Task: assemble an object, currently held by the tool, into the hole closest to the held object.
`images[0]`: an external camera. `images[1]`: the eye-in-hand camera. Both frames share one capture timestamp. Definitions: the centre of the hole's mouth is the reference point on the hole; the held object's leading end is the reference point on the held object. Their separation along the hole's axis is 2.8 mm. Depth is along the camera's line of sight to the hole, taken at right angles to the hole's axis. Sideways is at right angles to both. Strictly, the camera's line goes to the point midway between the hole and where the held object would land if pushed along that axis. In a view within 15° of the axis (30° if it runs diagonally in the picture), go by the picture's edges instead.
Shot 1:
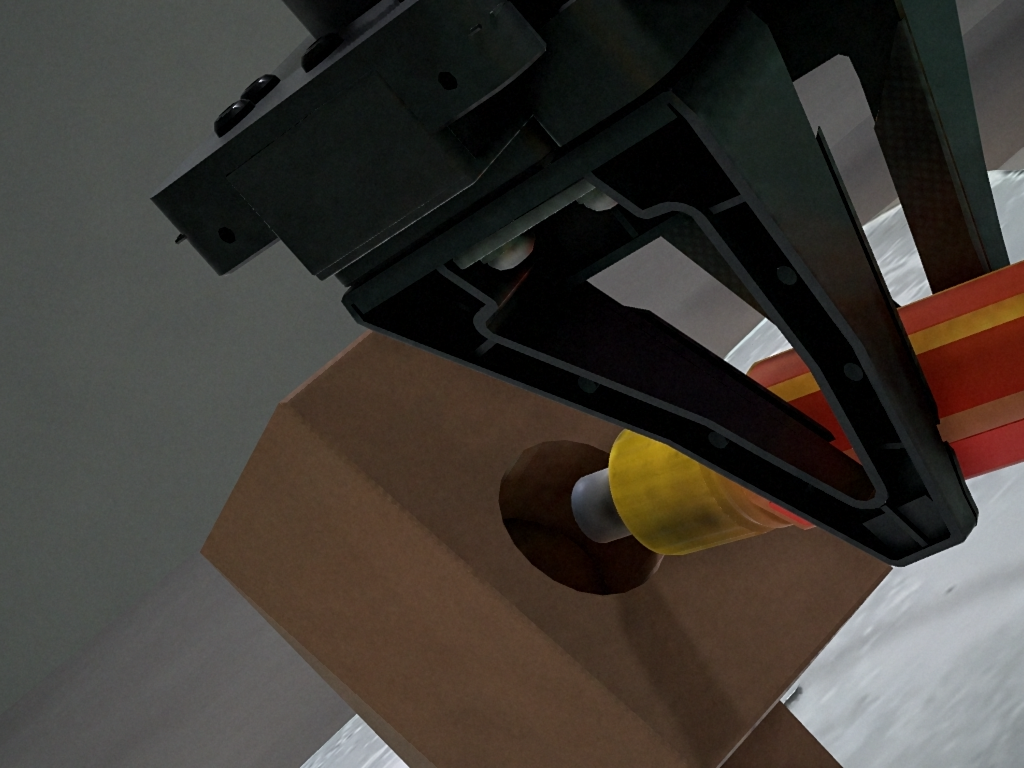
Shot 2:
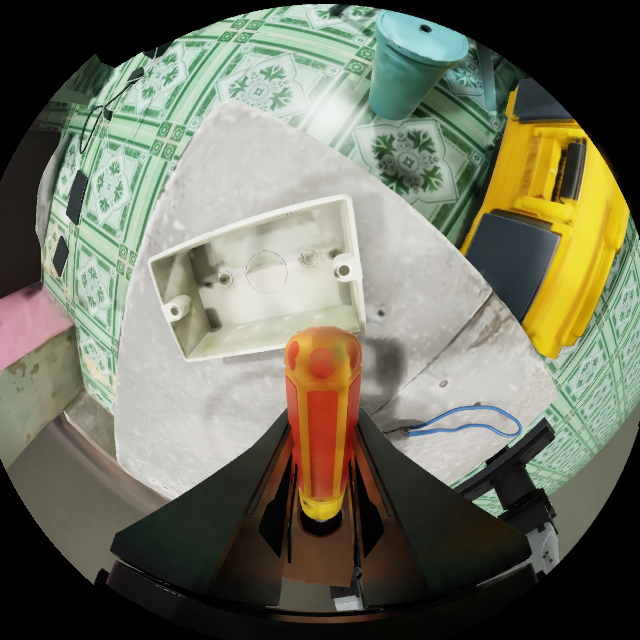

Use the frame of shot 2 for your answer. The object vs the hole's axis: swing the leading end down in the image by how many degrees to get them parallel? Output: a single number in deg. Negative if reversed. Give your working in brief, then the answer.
Leading end at (321, 515)
50 mm back along its center line: (321, 462)
If it were straight, that would be at (320, 511)
The difference has a component of 50.3 px up in the image
At about 2.39 px/mm, that's 50.3 / 2.39 = 21.0 mm
Its rear end leans asin(21.0 / 50) = 25° that way, so its leading end points down in the image
Answer: -25
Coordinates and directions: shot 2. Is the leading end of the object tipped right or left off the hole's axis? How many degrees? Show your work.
Leading end at (321, 515)
50 mm back along its center line: (321, 462)
If it were straight, that would be at (320, 511)
The difference has a component of 1.4 px right
At about 2.62 px/mm, that's 1.4 / 2.62 = 0.5 mm
Its rear end leans asin(0.5 / 50) = 1° that way, so its leading end points left
Answer: 1° left
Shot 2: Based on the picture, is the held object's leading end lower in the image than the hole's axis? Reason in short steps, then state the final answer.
Leading end at (321, 515), hole at (320, 516)
Gap along the axis ≈ 2.8 mm
Pushed straight in, it lands at (321, 515)
Its miss has a component of 1.0 px up in the image
Scale that way ≈ 1.61 px/mm
Offset = 1.0 / 1.61 = 0.6 mm
Answer: no
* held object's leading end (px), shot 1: (592, 510)
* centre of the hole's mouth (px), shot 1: (583, 516)
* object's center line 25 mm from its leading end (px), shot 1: (713, 468)
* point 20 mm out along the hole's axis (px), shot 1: (635, 441)
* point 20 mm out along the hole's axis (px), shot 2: (320, 515)
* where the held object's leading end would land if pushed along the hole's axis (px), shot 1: (585, 520)
